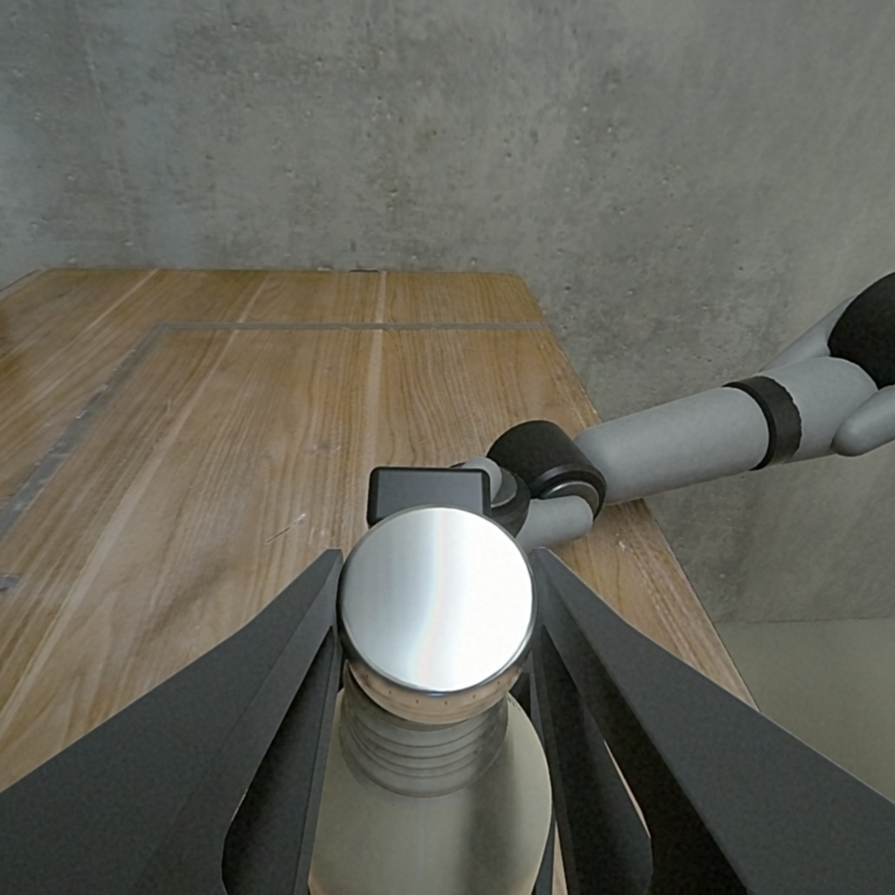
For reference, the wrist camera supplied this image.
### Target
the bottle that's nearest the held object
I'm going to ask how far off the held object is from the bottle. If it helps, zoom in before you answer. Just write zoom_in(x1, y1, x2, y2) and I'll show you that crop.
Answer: zoom_in(230, 400, 600, 770)
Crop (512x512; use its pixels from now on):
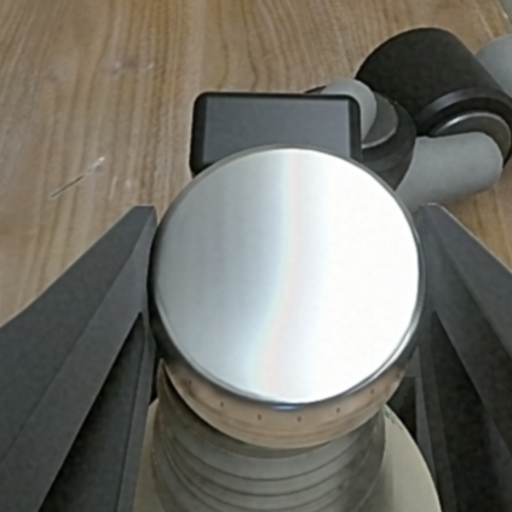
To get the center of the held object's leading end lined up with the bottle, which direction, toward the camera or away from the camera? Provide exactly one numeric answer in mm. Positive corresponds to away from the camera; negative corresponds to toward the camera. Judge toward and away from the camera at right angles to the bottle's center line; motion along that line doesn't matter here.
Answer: -1.0
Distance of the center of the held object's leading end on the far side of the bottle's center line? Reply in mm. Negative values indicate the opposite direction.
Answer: 1.0
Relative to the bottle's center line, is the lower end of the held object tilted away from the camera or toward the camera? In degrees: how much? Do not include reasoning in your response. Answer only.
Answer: 19 deg away
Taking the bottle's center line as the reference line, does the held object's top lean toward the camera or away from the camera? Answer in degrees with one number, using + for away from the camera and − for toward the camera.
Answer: -19
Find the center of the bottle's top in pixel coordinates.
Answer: (271, 344)
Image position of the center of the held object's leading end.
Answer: (286, 307)
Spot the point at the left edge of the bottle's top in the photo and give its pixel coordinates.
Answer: (161, 342)
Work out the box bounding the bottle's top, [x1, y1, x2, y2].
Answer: [160, 262, 379, 448]
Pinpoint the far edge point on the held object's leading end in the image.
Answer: (288, 191)
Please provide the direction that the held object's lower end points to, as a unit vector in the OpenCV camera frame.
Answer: [-0.02, 0.60, 0.80]
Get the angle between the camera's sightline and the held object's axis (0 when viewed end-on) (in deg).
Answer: 20
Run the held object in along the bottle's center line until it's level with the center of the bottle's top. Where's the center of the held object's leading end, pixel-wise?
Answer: (285, 339)
